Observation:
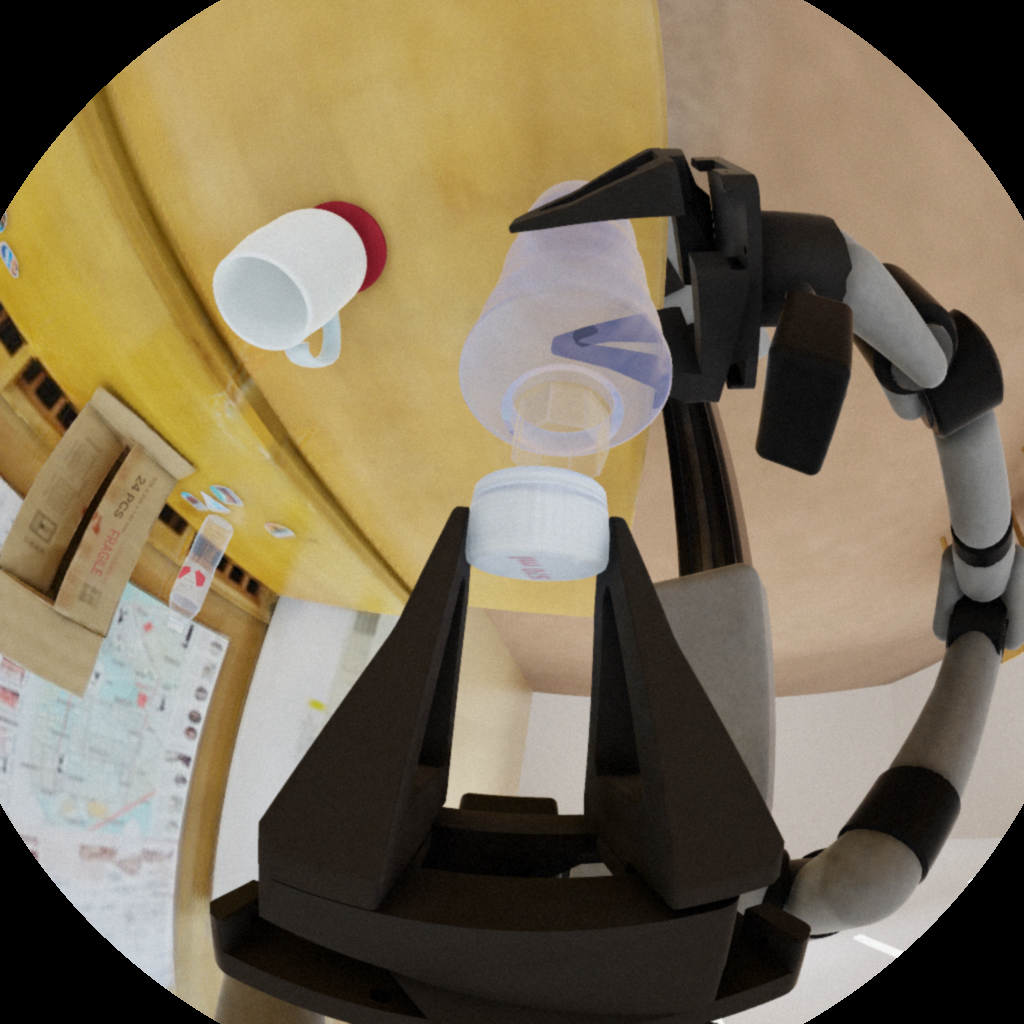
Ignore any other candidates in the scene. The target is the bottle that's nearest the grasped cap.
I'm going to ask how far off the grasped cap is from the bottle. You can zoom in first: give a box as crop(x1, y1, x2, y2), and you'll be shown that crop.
crop(440, 320, 740, 620)
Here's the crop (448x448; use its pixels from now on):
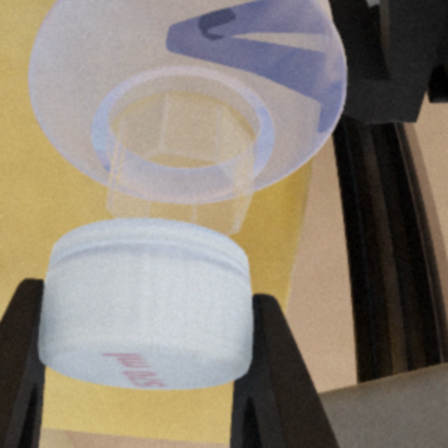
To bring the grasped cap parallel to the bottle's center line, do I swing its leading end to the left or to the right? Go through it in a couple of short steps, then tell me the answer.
Leading end at (149, 260)
10 mm back along its center line: (146, 319)
If it were straight, that would be at (142, 312)
The difference has a component of 4.5 px to the right
At about 6.44 px/mm, that's 4.5 / 6.44 = 0.7 mm
Its tail end leans asin(0.7 / 10) = 4° that way, so its leading end points to the left
=> Right
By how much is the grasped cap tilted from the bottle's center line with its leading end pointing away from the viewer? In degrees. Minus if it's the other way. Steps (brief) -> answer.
If it were straight, the grasped cap would be seen about 54° from end-on
It's seen about 68° from end-on
Its tail end leans 68 - 54 = 14° away from the viewer, so its leading end points toward the viewer
=> -14
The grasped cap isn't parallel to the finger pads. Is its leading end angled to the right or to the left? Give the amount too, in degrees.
0°
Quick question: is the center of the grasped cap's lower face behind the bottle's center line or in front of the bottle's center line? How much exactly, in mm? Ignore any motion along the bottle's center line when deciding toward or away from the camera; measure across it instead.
In front, 3.2 mm
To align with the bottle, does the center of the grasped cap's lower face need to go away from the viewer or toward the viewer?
Away
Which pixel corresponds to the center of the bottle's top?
(177, 202)
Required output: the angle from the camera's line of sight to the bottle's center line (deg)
48°
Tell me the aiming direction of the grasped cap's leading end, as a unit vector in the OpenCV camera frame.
[0.08, -0.94, 0.34]
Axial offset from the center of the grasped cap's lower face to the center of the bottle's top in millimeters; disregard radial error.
16.2 mm
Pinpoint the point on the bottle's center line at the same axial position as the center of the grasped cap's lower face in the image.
(169, 274)
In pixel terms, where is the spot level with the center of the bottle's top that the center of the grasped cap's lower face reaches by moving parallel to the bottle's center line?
(159, 188)
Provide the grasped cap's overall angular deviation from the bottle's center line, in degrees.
14°
